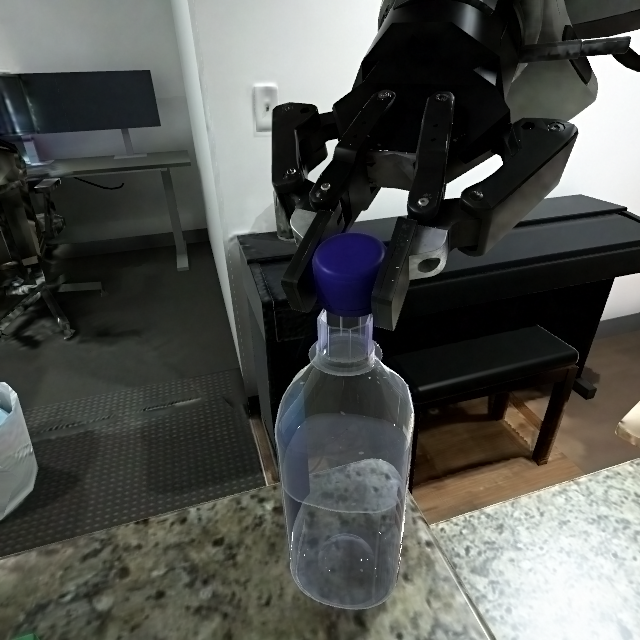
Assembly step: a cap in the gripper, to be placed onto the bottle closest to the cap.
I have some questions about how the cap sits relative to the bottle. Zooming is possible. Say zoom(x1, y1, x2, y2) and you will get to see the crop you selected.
zoom(270, 190, 430, 350)
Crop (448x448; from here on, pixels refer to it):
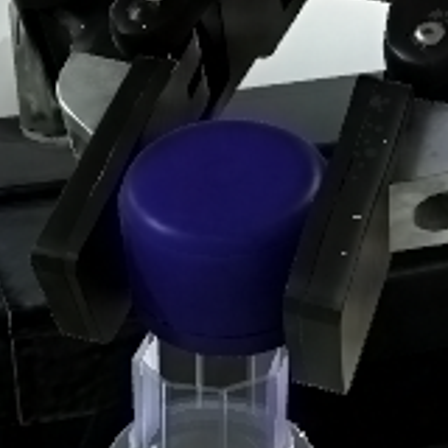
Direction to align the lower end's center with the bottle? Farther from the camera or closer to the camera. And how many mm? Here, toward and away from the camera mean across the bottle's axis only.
farther, 2.7 mm
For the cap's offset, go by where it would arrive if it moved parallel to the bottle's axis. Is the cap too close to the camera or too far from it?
Too close
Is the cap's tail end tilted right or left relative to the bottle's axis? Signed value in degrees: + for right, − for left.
-2.9
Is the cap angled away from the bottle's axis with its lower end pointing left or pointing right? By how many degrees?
right, 2.9°
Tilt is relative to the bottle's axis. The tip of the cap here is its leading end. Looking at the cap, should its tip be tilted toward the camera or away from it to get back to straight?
toward
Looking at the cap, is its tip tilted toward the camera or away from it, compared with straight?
away
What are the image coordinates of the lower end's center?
(231, 285)
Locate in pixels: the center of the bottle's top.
(210, 352)
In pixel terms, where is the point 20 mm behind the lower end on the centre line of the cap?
(225, 175)
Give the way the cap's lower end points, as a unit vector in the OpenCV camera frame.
[0.10, 0.68, 0.72]
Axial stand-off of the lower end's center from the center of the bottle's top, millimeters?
12.7 mm
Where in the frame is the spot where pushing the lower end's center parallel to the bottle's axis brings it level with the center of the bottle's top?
(230, 361)
